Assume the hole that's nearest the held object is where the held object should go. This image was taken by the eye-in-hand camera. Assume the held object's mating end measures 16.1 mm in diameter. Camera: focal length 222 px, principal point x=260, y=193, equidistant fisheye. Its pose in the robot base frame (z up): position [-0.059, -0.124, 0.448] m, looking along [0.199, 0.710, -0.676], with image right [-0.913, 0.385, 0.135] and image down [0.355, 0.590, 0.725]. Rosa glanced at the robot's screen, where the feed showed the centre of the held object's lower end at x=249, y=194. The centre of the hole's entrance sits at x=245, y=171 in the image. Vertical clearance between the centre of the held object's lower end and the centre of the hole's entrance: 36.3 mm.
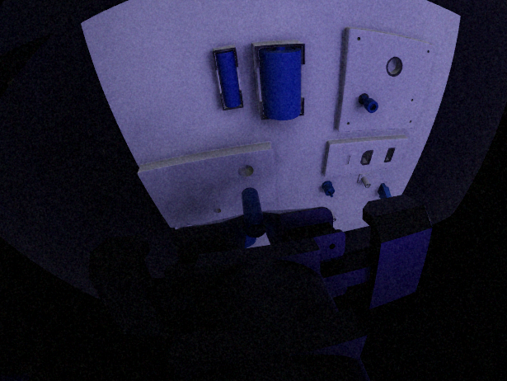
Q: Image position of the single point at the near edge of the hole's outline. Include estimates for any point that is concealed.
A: x=244, y=165

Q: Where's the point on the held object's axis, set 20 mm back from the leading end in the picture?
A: x=251, y=207

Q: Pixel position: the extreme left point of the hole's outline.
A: x=237, y=172

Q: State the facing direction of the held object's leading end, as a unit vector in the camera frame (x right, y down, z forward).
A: [-0.13, -0.58, 0.80]

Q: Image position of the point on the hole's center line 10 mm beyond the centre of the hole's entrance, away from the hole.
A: x=246, y=177

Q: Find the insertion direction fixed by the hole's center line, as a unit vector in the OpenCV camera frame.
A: [-0.13, -0.72, 0.68]

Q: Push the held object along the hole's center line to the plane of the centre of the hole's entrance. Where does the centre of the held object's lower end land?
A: x=246, y=169

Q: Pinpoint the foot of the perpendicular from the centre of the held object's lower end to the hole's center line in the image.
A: x=249, y=195

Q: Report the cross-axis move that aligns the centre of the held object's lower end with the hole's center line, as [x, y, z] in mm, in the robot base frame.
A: [1.5, 1.9, 0.0]

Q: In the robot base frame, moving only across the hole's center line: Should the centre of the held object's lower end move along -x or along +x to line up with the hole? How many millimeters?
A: 1.5 mm +x

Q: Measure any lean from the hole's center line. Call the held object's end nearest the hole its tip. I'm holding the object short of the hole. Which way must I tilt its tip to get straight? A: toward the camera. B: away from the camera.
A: A

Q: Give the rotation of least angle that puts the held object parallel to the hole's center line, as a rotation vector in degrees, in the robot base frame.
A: [-10, 4, 0]

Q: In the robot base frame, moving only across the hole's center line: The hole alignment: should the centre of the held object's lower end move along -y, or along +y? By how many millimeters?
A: 1.9 mm +y

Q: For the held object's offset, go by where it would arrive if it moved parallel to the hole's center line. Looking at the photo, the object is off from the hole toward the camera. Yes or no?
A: Yes

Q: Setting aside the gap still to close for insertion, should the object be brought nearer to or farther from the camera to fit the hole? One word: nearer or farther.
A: farther
